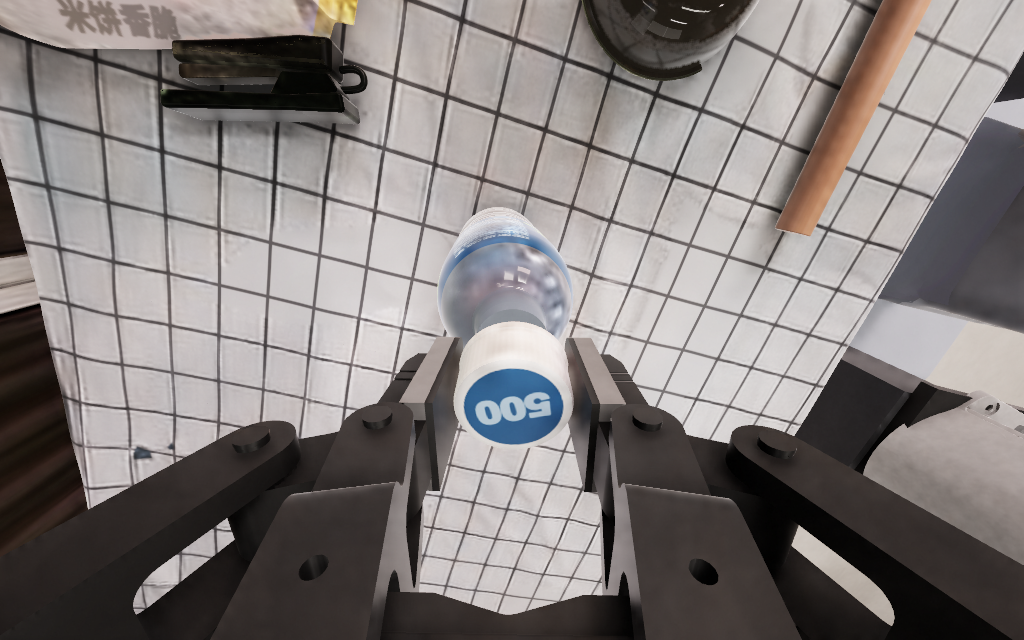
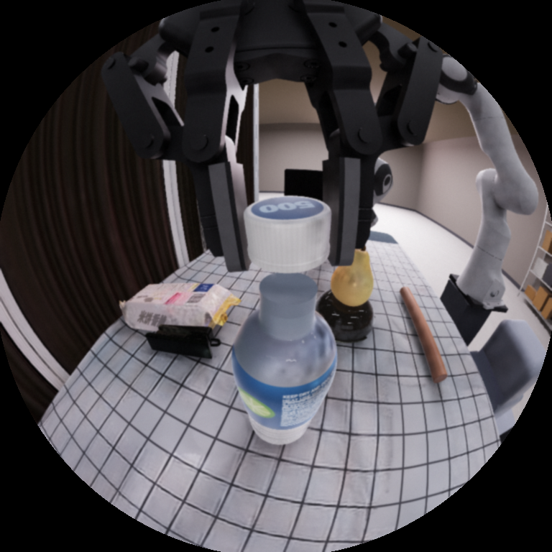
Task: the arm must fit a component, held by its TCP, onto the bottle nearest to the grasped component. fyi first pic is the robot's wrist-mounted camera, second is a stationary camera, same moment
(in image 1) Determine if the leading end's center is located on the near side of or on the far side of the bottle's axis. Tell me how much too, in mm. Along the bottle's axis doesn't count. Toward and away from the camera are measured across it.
near side, 0.4 mm
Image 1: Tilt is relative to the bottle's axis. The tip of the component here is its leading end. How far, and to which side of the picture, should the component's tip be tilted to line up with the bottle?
4.7° to the left
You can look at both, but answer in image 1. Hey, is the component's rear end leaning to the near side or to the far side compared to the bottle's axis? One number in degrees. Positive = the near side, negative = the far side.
-6.8
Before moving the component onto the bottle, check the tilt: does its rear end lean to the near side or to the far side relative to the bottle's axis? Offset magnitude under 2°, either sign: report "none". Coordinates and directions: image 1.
far side
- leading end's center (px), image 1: [513, 368]
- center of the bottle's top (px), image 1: [512, 344]
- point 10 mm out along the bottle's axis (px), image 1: [514, 358]
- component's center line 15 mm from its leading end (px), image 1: [513, 403]
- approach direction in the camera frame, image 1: [-0.06, -0.36, 0.93]
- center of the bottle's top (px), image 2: [288, 286]
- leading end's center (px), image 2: [288, 248]
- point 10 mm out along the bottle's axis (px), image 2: [289, 265]
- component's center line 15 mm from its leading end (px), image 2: [287, 211]
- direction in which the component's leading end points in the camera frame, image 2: [0.06, 0.78, 0.62]
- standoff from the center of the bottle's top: 17.1 mm
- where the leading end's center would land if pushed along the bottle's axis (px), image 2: [287, 285]
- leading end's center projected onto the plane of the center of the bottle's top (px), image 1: [510, 343]
